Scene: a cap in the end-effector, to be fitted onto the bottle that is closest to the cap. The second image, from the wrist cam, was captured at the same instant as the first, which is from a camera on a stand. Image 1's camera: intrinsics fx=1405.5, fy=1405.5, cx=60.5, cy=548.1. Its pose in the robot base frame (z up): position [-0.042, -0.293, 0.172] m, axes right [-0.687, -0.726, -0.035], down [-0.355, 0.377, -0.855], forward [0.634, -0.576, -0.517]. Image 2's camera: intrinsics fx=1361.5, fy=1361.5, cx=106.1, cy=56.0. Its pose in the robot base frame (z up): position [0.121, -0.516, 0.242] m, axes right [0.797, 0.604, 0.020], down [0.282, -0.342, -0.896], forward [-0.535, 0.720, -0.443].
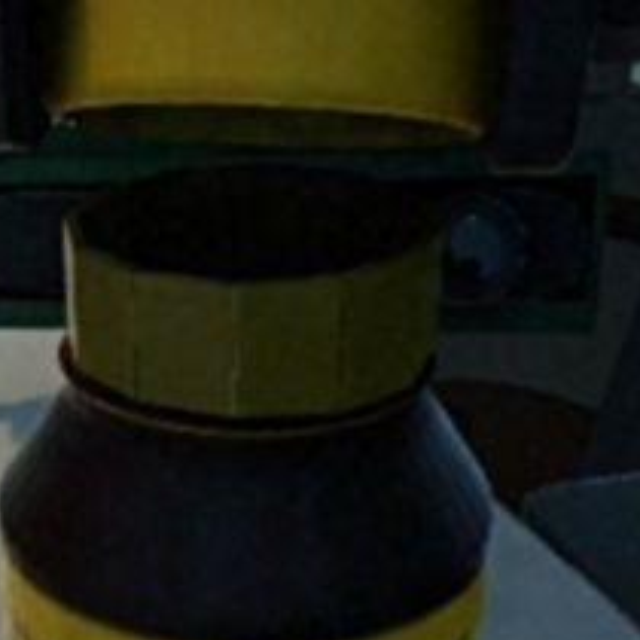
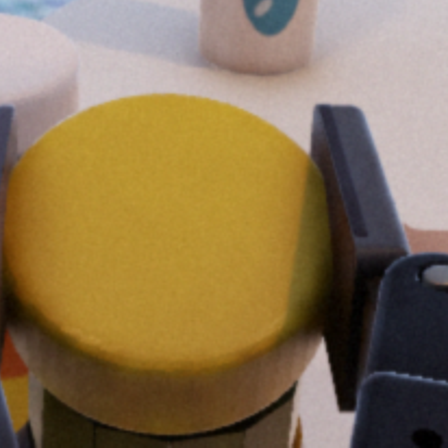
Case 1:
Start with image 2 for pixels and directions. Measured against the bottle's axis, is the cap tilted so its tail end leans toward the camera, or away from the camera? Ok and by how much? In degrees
Toward, 20°

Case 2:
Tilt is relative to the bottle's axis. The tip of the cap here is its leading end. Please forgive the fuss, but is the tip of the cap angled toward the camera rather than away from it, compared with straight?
No

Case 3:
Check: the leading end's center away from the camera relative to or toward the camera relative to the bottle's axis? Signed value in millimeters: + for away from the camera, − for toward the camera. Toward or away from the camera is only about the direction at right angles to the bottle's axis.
0.3

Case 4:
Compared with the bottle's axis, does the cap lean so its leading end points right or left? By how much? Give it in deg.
0°

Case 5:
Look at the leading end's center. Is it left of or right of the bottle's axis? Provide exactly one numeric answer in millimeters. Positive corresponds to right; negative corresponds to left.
-0.7

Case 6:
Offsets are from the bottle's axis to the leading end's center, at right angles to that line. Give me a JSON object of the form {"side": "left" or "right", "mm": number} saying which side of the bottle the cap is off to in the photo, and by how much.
{"side": "left", "mm": 0.7}
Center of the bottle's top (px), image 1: [251, 216]
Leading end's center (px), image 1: [261, 130]
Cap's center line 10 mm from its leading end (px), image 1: [269, 15]
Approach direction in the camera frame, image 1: [0.03, 0.86, 0.52]
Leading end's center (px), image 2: [164, 291]
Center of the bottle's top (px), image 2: [166, 345]
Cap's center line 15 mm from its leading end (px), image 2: [167, 221]
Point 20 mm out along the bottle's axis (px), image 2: [173, 217]
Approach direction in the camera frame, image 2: [-0.02, 0.90, 0.44]
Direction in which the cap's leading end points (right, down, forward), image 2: [0.00, 0.69, 0.72]
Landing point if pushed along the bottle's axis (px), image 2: [161, 343]
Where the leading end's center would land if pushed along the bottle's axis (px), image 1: [257, 218]

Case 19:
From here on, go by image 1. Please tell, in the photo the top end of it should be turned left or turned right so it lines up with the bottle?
left

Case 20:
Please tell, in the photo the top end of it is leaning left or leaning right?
right
